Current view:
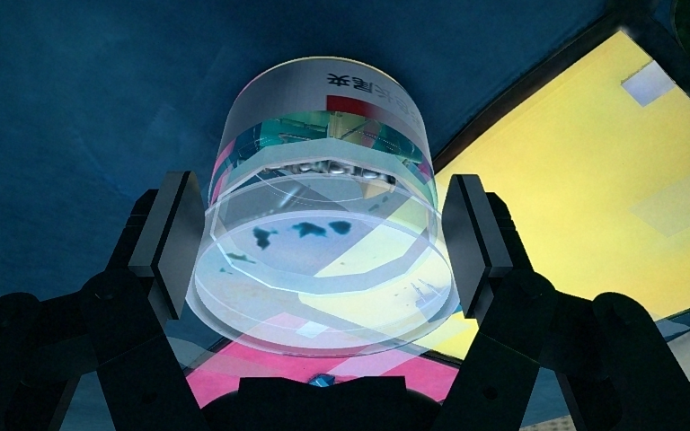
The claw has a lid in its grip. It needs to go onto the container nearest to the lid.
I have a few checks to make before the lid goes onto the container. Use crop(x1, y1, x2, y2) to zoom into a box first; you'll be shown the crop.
crop(90, 0, 520, 430)
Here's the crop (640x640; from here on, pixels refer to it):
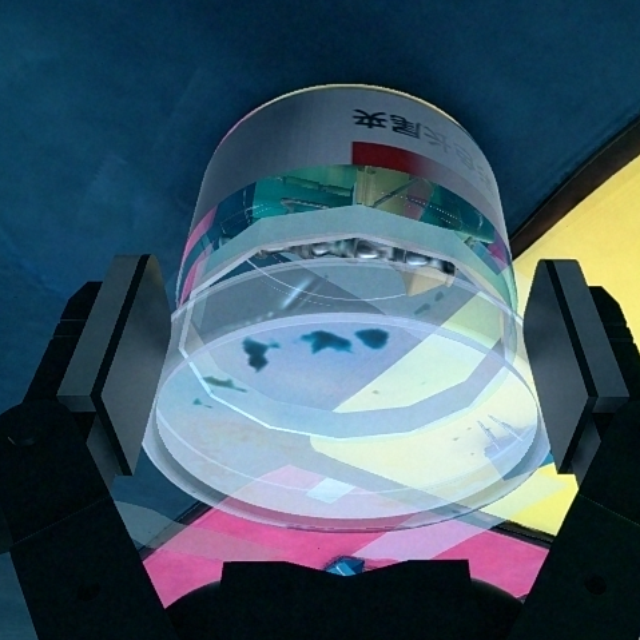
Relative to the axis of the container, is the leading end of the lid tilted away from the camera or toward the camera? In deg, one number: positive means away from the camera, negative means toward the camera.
1
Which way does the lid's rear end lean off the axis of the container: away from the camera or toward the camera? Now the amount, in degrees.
toward, 1 degree
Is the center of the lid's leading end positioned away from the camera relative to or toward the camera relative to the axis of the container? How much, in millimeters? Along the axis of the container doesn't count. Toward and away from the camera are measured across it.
toward, 6.9 mm
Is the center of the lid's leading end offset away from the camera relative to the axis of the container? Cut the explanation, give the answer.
no
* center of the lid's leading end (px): (349, 402)
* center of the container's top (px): (348, 356)
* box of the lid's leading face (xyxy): [144, 257, 549, 493]
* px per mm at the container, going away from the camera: 2.1
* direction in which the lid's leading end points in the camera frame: [-0.01, -0.75, 0.66]
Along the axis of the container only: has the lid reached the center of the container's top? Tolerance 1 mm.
no
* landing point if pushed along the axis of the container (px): (351, 341)
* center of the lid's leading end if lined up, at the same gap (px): (346, 416)
